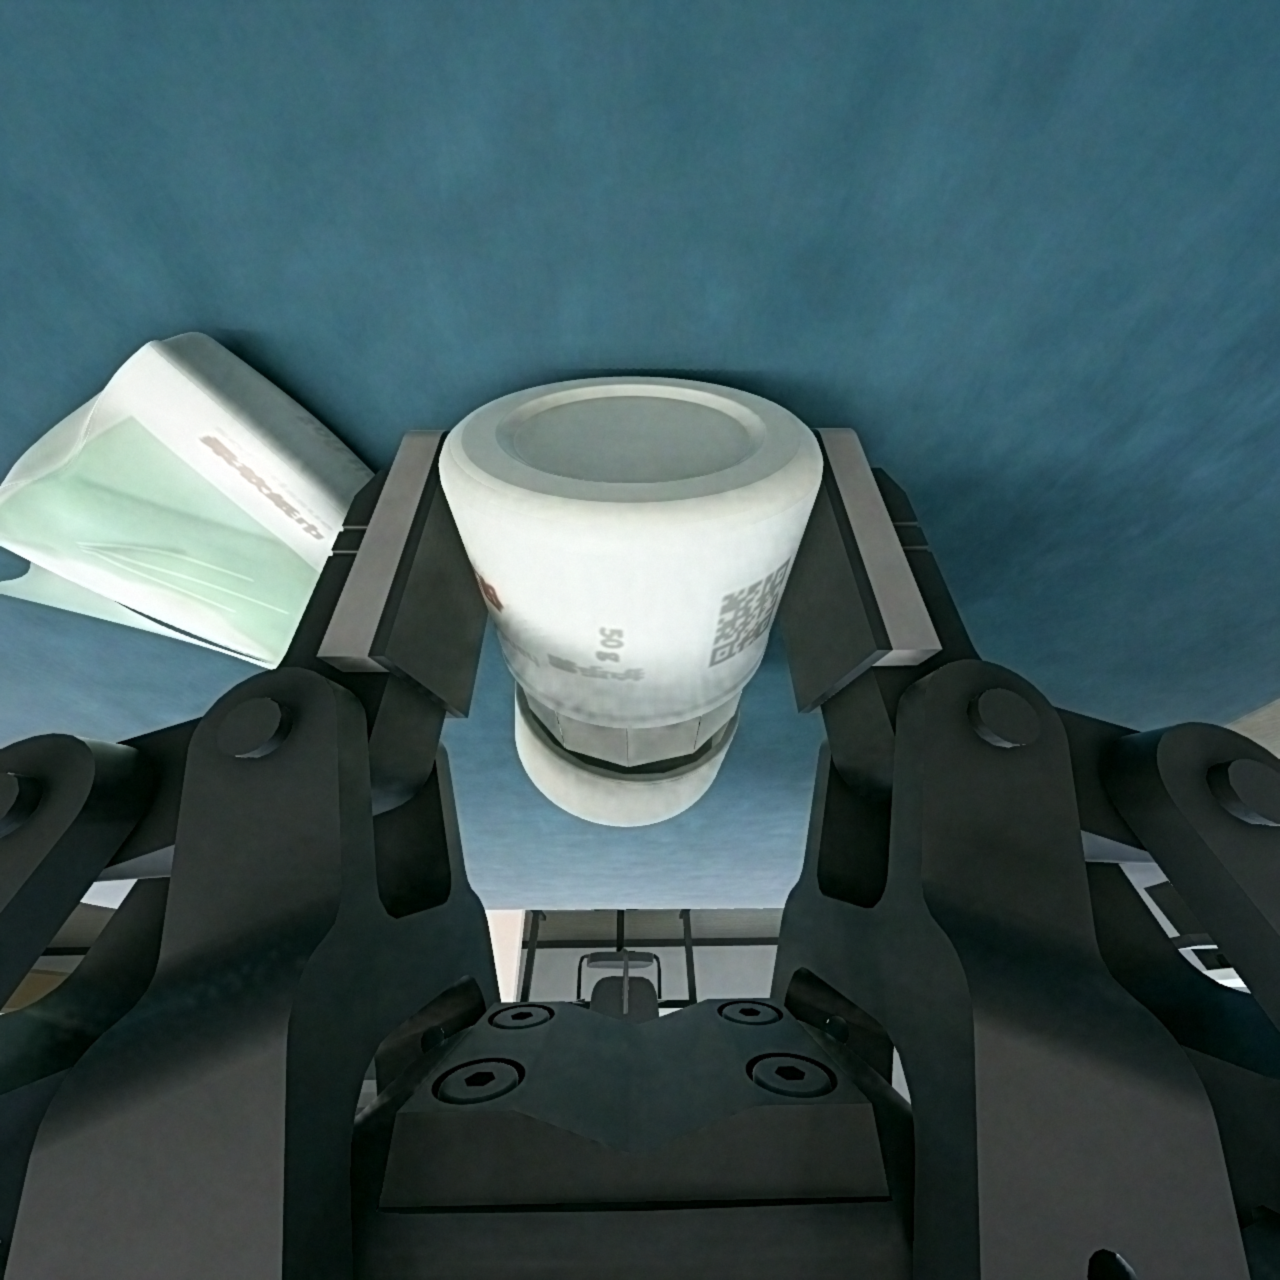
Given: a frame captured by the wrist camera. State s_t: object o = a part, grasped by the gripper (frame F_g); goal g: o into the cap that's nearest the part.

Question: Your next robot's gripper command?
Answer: Tilt the part's rear end 8 deg right and 5 deg to the far side, pivoting on its leading end. Shift the part 2.0 mm to the far side. Then guide it straight in.
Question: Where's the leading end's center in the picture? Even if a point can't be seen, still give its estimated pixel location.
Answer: (634, 665)
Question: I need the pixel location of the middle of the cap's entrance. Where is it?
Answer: (631, 679)
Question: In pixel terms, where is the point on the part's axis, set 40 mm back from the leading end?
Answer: (632, 489)
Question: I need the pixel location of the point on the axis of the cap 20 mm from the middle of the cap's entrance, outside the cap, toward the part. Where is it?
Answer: (645, 612)
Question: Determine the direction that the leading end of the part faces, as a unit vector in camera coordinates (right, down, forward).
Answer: [0.00, 0.68, 0.73]
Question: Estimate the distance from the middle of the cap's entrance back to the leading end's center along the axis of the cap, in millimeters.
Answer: 6.7 mm
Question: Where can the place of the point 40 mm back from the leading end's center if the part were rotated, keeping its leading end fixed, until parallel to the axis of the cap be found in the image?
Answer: (673, 484)
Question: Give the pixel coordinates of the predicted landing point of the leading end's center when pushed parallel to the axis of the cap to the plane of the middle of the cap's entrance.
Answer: (630, 685)
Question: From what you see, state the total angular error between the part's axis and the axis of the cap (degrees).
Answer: 10 deg
